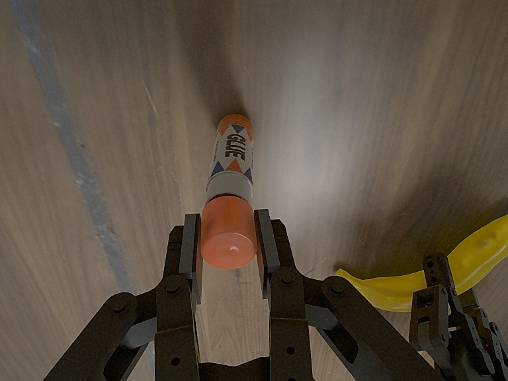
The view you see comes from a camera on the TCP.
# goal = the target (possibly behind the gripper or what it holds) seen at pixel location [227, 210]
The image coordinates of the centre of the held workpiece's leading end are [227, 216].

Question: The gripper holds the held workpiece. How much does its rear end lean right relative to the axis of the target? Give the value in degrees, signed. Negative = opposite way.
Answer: +5.1
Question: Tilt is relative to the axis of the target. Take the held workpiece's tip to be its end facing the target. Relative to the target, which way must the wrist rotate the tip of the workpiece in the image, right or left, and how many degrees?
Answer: Right, 5.1 degrees
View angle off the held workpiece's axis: 40.9 deg
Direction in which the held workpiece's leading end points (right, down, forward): [-0.09, -0.59, 0.80]
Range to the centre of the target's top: 17.9 cm
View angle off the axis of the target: 39.9 deg
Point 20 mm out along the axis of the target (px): [225, 237]
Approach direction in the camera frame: [0.00, -0.59, 0.81]
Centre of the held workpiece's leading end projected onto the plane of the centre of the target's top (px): [228, 211]
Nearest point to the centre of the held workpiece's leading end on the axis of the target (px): [227, 215]
